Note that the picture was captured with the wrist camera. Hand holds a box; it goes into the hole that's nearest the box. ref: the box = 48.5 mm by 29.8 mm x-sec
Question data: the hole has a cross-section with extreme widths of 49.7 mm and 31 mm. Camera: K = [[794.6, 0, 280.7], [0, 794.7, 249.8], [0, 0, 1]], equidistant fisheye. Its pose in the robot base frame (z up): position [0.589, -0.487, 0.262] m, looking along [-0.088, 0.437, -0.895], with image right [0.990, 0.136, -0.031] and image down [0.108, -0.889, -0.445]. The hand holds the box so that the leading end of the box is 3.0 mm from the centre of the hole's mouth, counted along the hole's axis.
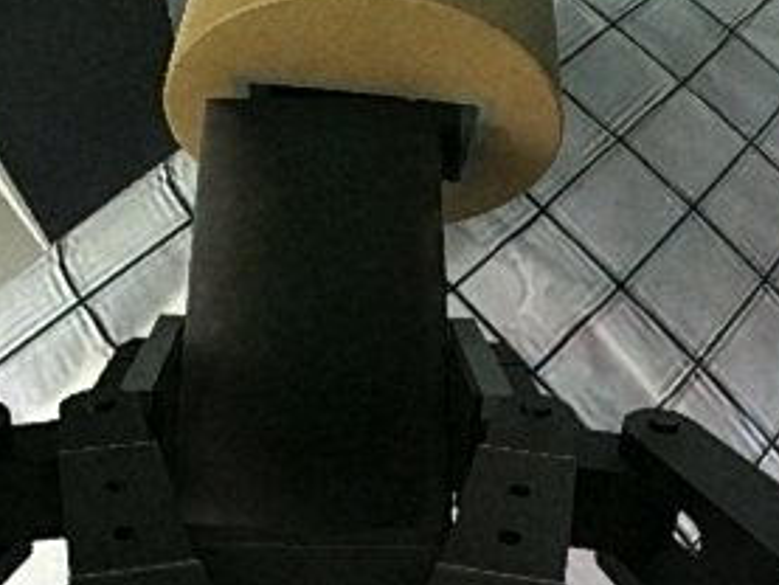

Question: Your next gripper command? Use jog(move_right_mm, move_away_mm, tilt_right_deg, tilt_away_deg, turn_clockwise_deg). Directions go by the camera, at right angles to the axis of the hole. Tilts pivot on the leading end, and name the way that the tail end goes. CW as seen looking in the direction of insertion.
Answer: jog(8.7, 2.3, -6, 0, 1)
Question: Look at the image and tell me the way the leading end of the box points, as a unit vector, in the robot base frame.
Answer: [-0.10, 0.99, 0.01]
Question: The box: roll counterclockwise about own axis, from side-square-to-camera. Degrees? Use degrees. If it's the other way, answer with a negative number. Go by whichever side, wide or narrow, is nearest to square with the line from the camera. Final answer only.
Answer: 1
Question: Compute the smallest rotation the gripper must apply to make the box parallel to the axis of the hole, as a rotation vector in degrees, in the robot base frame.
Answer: [0, 0, -6]
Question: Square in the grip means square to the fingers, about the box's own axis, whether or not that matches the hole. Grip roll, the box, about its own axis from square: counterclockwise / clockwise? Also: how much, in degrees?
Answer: 1° counterclockwise
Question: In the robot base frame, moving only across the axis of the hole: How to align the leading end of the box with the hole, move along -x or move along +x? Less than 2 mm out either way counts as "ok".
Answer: +x
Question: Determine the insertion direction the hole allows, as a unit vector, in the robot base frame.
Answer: [0.00, 1.00, 0.00]
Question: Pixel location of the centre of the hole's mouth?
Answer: (361, 134)
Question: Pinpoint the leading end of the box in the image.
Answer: (321, 135)
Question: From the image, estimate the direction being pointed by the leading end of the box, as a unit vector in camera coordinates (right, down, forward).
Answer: [0.04, -0.90, 0.44]
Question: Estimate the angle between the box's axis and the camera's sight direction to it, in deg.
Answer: 56
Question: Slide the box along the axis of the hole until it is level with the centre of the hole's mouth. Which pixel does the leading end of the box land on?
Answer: (323, 124)
